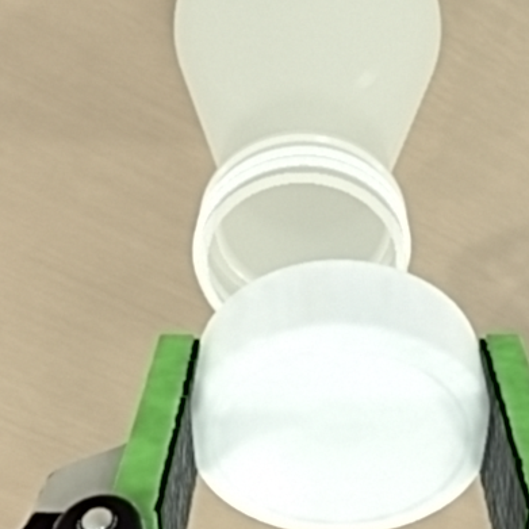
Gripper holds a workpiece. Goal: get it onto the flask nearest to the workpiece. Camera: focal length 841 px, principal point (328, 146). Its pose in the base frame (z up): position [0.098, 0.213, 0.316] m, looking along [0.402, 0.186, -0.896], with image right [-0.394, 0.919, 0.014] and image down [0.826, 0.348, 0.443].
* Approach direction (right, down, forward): [-0.01, -0.44, 0.90]
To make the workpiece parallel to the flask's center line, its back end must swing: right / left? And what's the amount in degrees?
1 degree right
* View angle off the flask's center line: 34 degrees
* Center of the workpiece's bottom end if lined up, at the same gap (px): (302, 336)
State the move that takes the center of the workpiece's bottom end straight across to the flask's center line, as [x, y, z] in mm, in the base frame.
[-4.0, -9.2, 0.0]
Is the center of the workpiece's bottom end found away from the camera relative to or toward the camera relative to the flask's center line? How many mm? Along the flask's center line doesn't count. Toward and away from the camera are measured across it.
7.3 mm away
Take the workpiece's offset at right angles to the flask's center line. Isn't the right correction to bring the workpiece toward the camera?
Yes
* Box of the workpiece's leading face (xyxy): [197, 257, 478, 457]
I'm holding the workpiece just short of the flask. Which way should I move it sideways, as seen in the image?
Left.
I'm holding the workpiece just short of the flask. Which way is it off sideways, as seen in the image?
Right.
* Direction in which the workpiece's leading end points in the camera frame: [0.00, -0.52, 0.85]
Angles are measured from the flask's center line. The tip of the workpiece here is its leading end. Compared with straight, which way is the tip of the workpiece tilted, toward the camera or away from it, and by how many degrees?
Toward the camera, 5°
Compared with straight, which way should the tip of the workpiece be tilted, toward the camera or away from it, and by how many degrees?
Away from the camera, 5°
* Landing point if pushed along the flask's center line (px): (335, 294)
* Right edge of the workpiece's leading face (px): (478, 365)
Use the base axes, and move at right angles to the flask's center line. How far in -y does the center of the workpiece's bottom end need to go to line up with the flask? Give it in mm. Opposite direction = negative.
9.2
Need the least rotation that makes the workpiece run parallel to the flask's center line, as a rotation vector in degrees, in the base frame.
[1, -5, 0]
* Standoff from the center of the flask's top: 23.3 mm
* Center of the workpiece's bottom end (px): (338, 366)
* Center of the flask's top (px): (303, 266)
